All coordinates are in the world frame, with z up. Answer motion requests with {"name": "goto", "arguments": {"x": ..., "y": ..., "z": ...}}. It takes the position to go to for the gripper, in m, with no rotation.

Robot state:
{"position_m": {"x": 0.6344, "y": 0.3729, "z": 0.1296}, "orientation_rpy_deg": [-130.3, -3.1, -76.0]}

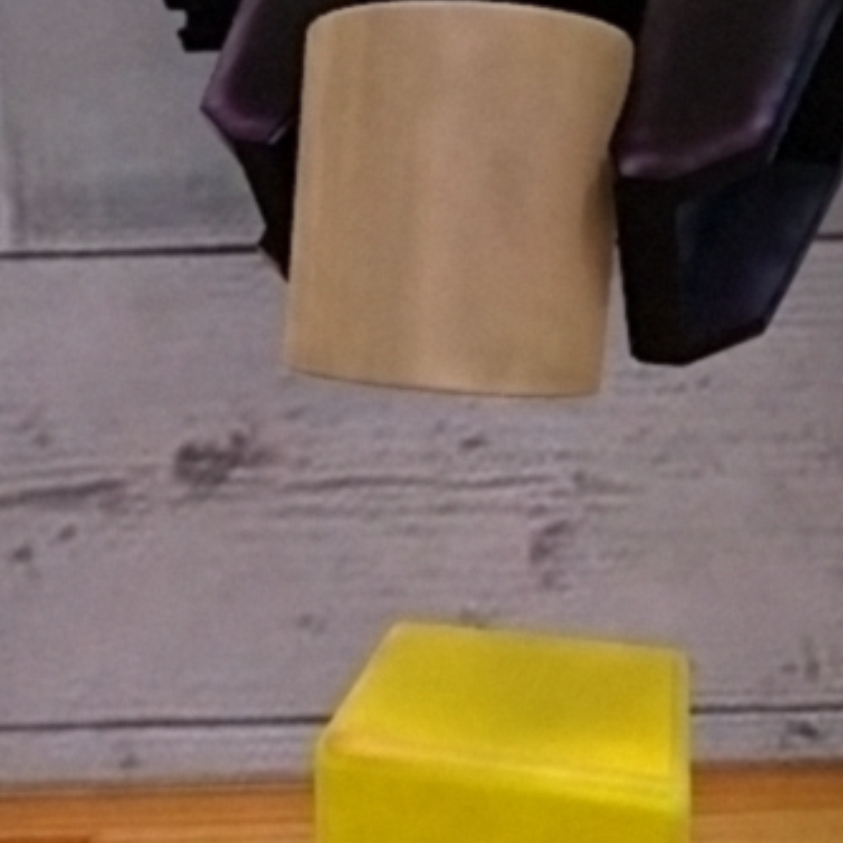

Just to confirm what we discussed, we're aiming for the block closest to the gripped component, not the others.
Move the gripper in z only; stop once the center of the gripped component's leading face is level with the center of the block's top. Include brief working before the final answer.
Now at {"x": 0.6344, "y": 0.3729, "z": 0.1296}
Move by {"x": 0.0000, "y": 0.0000, "z": -0.0284}
x: 0.6344 + 0.0000 = 0.6344
y: 0.3729 + 0.0000 = 0.3729
z: 0.1296 - 0.0284 = 0.1012
So: {"name": "goto", "arguments": {"x": 0.6344, "y": 0.3729, "z": 0.1012}}
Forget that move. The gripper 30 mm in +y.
{"name": "goto", "arguments": {"x": 0.6344, "y": 0.4029, "z": 0.1296}}
